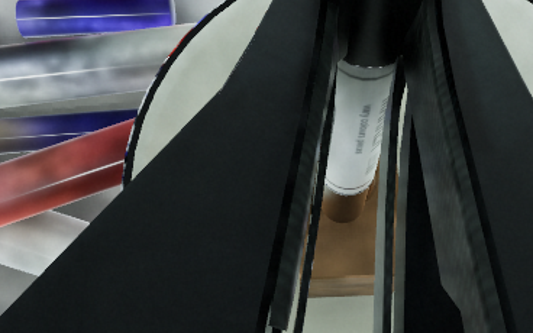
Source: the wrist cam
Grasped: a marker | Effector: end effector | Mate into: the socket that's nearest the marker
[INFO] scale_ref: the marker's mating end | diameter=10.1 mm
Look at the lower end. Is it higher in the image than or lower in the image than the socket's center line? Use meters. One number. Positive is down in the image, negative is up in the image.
+0.0067

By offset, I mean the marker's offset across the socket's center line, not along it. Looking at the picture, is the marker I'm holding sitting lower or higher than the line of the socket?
lower
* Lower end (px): (342, 202)
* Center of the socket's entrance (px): (347, 177)
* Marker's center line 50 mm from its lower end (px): (353, 133)
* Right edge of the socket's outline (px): (375, 177)
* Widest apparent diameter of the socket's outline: 57 px
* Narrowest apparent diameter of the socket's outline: 54 px
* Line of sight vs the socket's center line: 16 degrees
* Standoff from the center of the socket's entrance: 0.0027 m
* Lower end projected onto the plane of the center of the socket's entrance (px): (342, 205)
